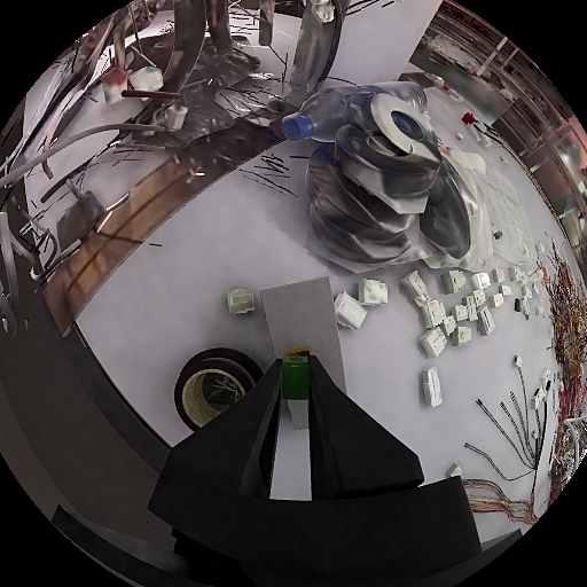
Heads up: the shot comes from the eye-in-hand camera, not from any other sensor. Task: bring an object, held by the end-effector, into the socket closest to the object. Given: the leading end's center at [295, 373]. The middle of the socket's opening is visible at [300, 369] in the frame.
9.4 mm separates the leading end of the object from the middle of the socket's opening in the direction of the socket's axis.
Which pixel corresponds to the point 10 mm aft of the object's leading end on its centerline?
[295, 383]

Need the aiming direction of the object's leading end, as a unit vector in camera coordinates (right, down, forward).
[0.03, -0.14, 0.99]

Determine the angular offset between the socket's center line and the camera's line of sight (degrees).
28.1°

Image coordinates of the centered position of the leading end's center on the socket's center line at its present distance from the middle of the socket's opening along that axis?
[302, 377]

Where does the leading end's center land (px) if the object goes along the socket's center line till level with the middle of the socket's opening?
[294, 365]

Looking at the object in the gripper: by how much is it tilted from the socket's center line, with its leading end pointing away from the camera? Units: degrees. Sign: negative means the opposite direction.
1.2

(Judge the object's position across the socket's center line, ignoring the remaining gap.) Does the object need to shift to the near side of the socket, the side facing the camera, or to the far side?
far

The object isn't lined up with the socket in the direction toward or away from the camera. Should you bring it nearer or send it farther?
Farther

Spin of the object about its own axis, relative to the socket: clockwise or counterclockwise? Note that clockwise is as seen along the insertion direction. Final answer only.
clockwise
